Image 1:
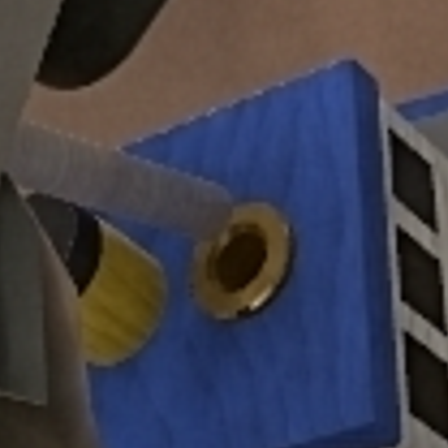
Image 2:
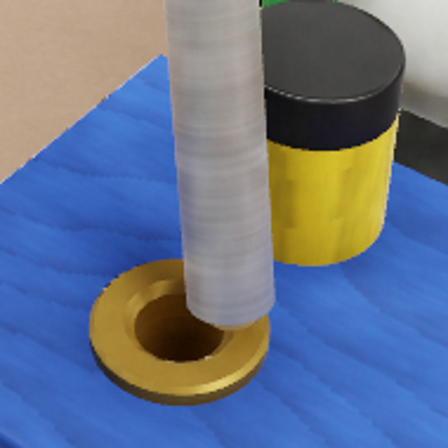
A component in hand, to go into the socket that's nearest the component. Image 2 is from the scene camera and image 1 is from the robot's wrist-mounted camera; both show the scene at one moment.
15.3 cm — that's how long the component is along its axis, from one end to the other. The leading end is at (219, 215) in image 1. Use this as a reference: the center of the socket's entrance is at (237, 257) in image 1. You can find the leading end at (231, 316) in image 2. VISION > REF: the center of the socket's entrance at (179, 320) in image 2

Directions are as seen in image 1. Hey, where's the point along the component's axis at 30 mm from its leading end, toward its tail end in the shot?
(66, 167)
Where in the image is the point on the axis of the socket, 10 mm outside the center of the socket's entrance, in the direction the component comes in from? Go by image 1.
(195, 225)
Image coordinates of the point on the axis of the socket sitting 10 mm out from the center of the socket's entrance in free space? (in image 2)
(182, 242)
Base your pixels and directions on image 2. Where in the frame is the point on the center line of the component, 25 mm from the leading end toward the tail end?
(215, 68)
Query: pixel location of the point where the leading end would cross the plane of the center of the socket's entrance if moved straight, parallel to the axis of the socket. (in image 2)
(230, 340)
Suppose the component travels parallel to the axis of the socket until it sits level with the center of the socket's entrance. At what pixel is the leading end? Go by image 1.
(232, 225)
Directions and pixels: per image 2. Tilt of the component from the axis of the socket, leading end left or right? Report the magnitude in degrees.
Right, 6.1°
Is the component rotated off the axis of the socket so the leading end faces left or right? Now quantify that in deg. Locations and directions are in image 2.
Right, 6.1°
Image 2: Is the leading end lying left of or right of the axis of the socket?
Right
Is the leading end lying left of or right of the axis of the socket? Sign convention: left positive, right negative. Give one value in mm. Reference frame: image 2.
-4.8
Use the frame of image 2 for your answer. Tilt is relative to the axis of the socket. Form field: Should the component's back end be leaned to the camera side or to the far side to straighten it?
The back end should be leaned 12.7° to the camera side.
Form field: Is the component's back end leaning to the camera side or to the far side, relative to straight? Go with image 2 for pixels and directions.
The back end leans 12.7° to the far side.
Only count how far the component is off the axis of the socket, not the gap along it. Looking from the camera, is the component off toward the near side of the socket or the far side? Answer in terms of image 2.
Near side
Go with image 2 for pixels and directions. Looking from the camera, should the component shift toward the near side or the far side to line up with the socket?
Far side
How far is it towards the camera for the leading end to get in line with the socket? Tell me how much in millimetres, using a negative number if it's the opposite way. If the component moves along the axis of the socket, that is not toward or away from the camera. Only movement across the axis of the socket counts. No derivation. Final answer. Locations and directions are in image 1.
4.3
